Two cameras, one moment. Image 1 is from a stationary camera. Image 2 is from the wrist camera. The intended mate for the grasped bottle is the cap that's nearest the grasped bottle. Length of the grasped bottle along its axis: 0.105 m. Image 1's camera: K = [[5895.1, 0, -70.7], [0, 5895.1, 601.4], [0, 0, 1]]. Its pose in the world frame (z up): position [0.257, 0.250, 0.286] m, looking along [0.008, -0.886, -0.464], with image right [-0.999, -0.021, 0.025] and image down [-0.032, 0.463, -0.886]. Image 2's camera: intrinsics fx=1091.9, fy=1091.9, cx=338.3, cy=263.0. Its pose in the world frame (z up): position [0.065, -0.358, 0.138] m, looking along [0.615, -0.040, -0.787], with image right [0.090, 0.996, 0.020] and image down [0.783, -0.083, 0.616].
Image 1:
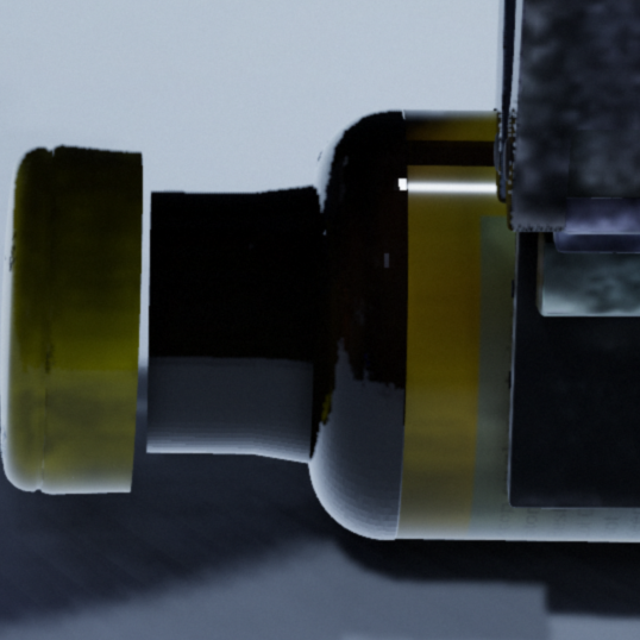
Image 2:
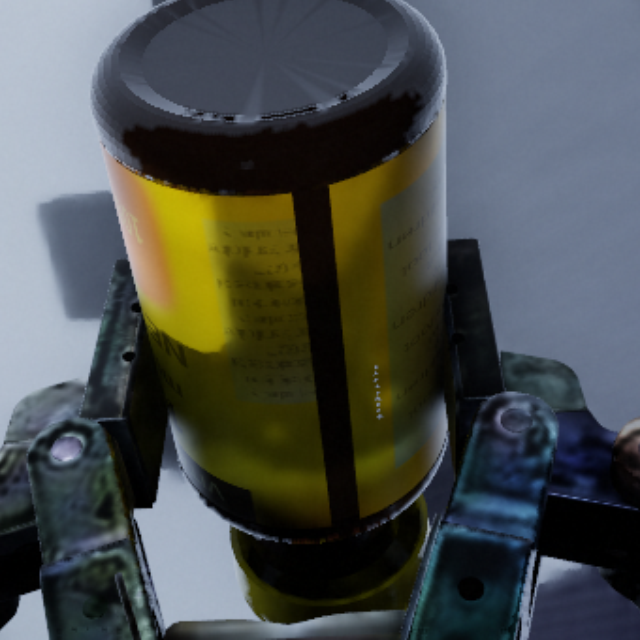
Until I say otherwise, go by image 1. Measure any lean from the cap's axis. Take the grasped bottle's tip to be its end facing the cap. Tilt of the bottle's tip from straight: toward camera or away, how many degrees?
Away, 1.7°

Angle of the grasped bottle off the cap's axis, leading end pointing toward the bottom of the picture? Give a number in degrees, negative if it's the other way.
1.1

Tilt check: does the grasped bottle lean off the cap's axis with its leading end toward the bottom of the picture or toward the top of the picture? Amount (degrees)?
1.1 deg down
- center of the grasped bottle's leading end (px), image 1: (148, 321)
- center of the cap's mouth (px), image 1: (135, 321)
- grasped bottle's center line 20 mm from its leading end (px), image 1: (320, 323)
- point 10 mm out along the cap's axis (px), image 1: (221, 324)
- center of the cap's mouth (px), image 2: (328, 520)
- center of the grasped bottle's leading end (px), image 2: (323, 514)
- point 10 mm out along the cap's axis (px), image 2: (323, 487)
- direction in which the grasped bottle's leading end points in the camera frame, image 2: [0.07, 0.77, 0.64]
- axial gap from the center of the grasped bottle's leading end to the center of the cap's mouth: 1.6 mm
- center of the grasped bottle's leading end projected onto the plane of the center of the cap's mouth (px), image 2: (324, 519)
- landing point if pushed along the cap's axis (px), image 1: (134, 320)
